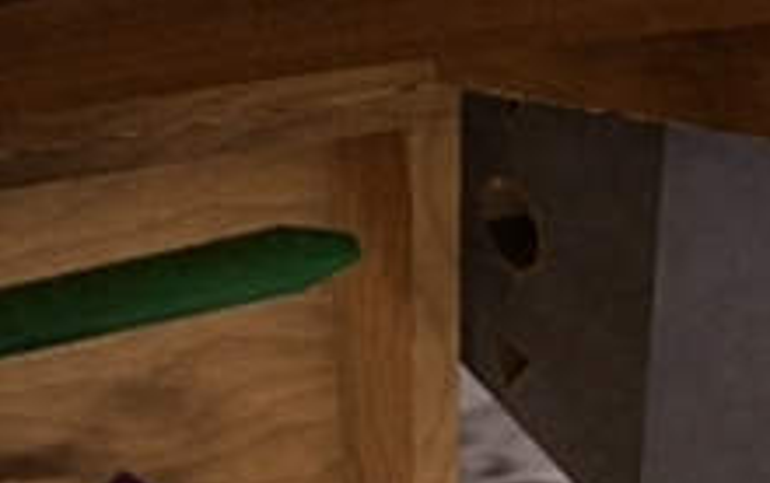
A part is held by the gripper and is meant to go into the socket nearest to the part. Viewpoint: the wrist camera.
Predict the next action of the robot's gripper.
Swing the part's rear end 5° toward the top of the picture and 6° to the far side, pivoting on its leading end. Move the part 4.8 mm to the far side. Then guide it straight in.
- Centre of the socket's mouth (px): [509, 224]
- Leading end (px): [354, 245]
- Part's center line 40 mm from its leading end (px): [41, 314]
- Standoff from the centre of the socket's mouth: 19.5 mm
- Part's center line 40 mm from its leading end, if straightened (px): [32, 290]
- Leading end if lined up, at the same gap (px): [341, 247]
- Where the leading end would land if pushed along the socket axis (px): [529, 221]
